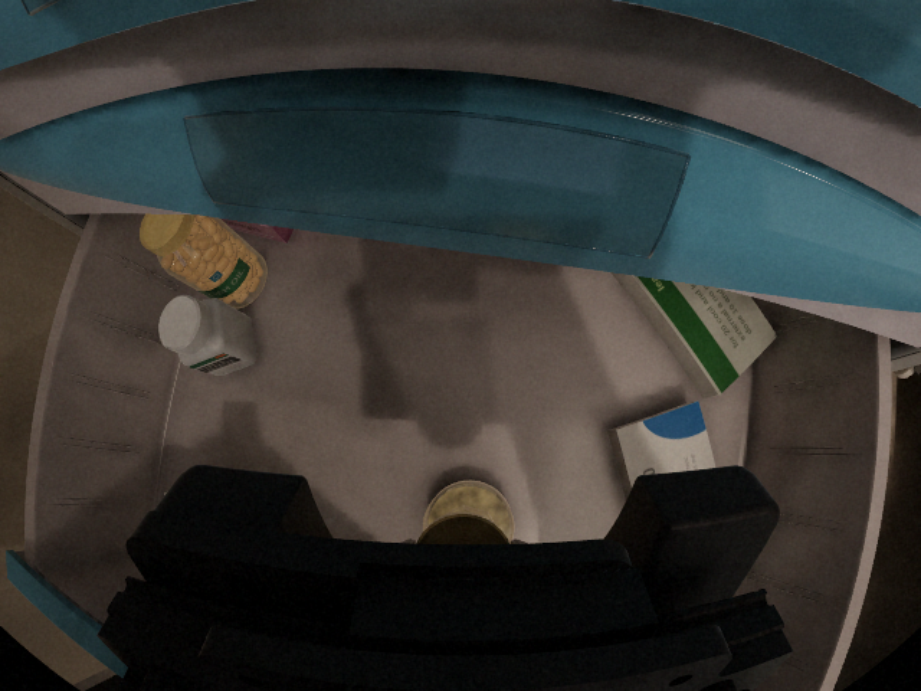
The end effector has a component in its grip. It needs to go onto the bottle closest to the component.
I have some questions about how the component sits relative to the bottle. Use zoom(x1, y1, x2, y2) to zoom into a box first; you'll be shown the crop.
zoom(380, 480, 550, 650)
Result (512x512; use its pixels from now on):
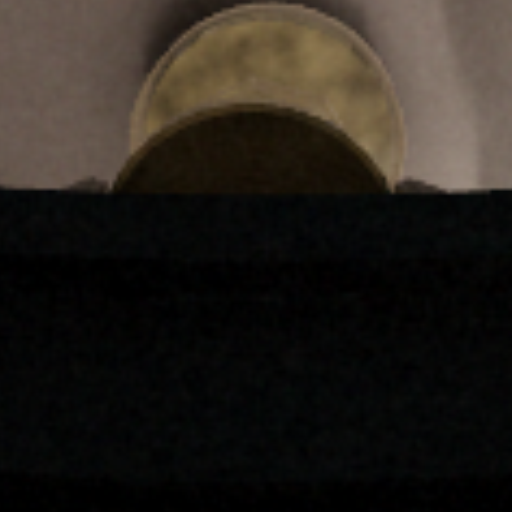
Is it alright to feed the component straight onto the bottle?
No. Tilt the component's rear end 3.9° left and 4.6° down in the image, pivoting on its leading end. Then push it straight on.
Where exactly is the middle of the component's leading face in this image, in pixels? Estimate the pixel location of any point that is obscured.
[249, 234]
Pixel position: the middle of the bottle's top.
[261, 177]
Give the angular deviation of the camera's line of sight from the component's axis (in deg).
11.2°
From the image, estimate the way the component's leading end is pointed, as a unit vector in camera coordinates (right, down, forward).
[-0.01, 0.29, 0.96]
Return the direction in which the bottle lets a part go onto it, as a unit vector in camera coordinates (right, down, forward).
[0.06, 0.21, 0.98]
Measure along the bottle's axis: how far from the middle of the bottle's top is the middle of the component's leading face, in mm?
Unclear when looking along the axis: about 19 to 40 mm. A side view would settle it.
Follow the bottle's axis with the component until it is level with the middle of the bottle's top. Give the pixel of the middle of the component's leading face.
[260, 175]
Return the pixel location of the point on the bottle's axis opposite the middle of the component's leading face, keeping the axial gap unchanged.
[250, 237]
